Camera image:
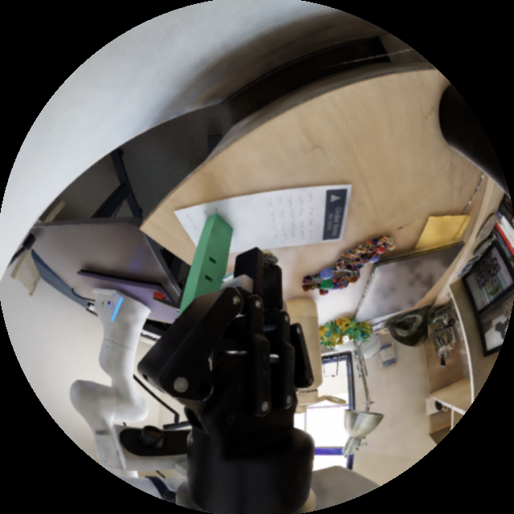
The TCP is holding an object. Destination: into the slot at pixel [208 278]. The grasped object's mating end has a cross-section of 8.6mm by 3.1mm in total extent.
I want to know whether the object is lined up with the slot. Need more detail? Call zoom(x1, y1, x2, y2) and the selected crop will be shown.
zoom(170, 230, 270, 330)
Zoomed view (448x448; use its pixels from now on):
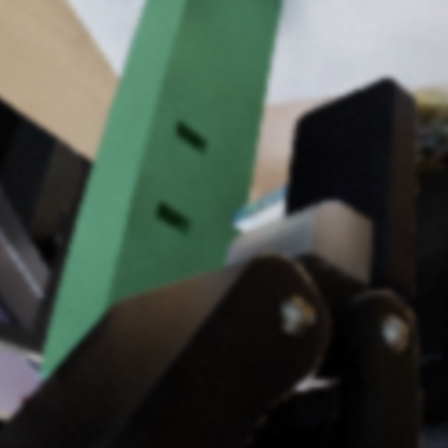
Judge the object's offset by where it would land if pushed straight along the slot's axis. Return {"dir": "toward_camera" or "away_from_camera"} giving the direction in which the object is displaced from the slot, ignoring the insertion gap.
{"dir": "away_from_camera"}
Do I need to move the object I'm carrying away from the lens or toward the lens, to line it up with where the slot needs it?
I need to move it toward the lens.
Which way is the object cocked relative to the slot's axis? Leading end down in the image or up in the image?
Down
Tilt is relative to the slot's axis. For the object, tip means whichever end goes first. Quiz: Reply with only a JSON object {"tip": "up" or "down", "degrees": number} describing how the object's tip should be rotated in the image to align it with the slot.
{"tip": "up", "degrees": 6}
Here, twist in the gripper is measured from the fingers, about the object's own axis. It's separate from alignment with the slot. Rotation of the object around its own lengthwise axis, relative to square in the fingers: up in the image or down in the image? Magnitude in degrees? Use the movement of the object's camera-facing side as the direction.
Unclear from this view: probably between 0 degrees and 31 degrees down. A closer look or another angle would help.
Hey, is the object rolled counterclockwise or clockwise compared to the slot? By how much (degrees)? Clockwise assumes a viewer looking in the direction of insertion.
Can't tell exactly from this view: somewhere between 13 degrees clockwise and 18 degrees counterclockwise. I'd look again from closer, or from another side.
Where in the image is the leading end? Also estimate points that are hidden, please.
(246, 224)
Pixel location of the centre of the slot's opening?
(173, 218)
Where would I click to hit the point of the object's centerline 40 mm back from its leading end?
(406, 144)
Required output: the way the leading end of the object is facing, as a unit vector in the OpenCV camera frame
[-0.80, 0.42, 0.43]
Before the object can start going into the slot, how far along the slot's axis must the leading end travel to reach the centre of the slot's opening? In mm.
13 mm
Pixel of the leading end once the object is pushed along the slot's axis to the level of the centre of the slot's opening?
(201, 239)
